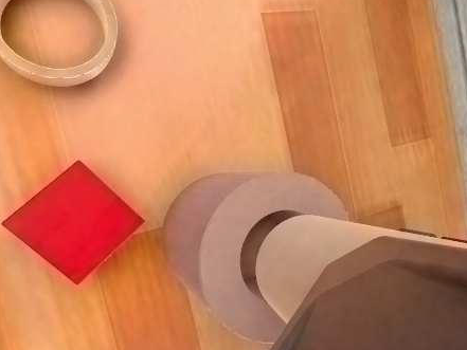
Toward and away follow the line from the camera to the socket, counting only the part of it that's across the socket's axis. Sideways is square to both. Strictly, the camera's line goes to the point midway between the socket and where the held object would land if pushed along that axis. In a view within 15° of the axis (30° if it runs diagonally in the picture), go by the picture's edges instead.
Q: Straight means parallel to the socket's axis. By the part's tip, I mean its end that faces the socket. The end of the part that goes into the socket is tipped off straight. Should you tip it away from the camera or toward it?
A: toward
